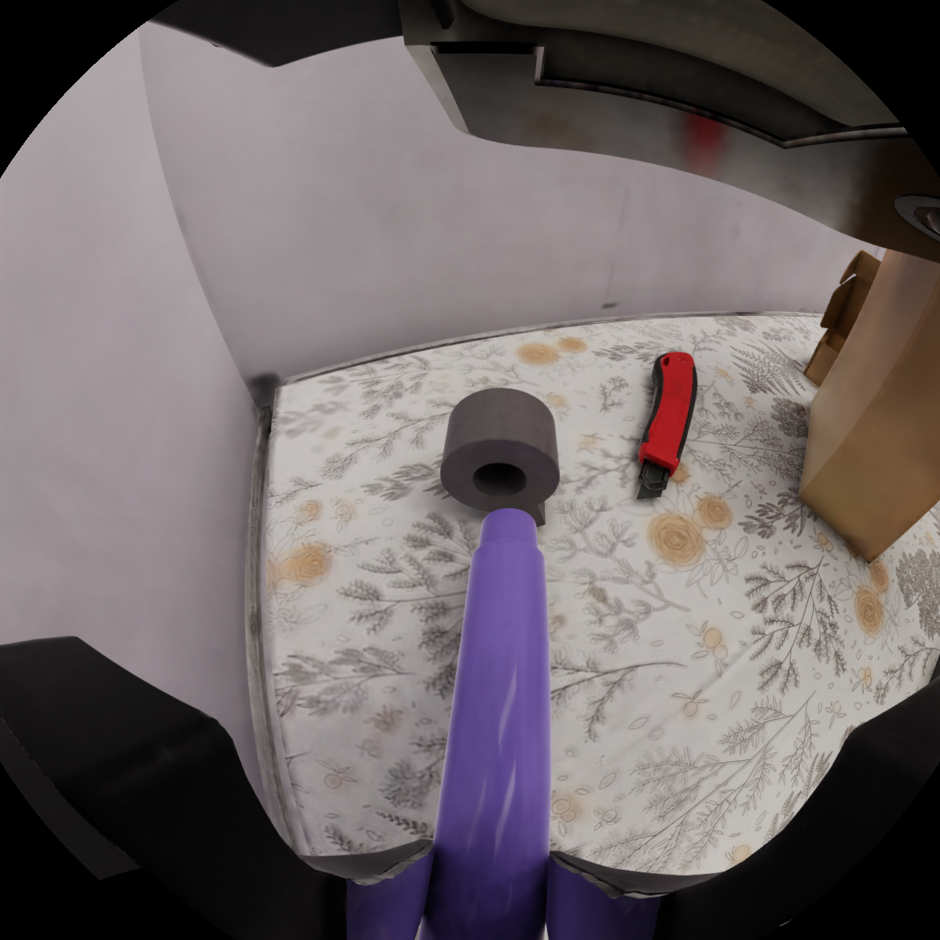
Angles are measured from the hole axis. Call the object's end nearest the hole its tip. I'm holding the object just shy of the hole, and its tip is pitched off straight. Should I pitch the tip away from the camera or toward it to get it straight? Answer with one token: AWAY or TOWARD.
TOWARD

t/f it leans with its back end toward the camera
true

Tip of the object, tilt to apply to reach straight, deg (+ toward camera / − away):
11°

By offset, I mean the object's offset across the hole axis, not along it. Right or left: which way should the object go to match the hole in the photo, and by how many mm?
Left, 4.9 mm

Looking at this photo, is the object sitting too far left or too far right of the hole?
It's sitting too far right.

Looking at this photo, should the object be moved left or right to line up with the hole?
It should be moved left.

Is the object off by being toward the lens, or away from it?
Away from the lens, 1.5 mm.
